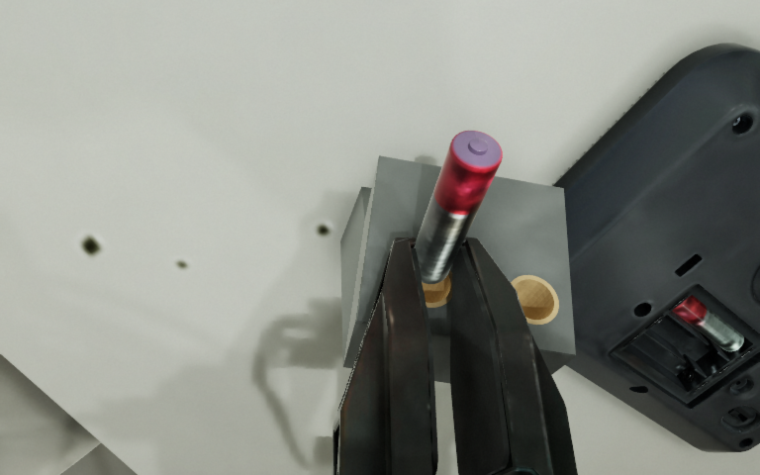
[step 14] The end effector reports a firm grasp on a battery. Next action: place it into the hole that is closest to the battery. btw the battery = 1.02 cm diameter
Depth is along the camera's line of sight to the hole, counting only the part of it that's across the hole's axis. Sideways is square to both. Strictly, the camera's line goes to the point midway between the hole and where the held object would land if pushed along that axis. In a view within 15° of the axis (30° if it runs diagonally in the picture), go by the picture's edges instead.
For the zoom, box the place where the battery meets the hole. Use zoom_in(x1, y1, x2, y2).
zoom_in(330, 140, 530, 340)
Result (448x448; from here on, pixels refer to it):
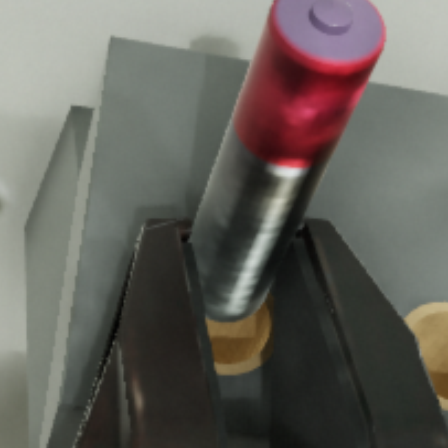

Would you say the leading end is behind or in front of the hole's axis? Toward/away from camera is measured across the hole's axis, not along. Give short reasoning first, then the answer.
Leading end at x=219, y=286, hole at x=221, y=318
Gap along the axis ≈ 3.4 mm
Pushed straight in, it lands at x=213, y=300
Its miss has a component of 12.6 px away from the viewer
Scale that way ≈ 7.64 px/mm
Offset = 12.6 / 7.64 = 1.6 mm
=> behind

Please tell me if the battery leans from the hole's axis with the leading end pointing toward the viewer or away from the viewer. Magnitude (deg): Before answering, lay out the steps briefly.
Leading end at x=219, y=286
30 mm back along its center line: x=289, y=118
If it were straight, that would be at x=288, y=138
The difference has a component of 19.5 px away from the viewer
At about 8.56 px/mm, that's 19.5 / 8.56 = 2.3 mm
Its back end leans asin(2.3 / 30) = 4° that way, so its leading end points toward the viewer
=> 4° toward

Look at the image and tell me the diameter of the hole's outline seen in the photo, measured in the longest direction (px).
100

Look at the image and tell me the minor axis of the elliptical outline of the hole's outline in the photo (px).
86

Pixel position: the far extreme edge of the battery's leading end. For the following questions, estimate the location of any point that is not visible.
x=235, y=253

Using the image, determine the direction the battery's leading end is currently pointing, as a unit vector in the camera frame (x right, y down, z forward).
[-0.15, 0.57, 0.81]

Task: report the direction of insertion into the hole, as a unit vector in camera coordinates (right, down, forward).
[-0.14, 0.50, 0.85]

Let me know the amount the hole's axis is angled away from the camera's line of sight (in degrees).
29

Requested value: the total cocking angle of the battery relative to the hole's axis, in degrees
5
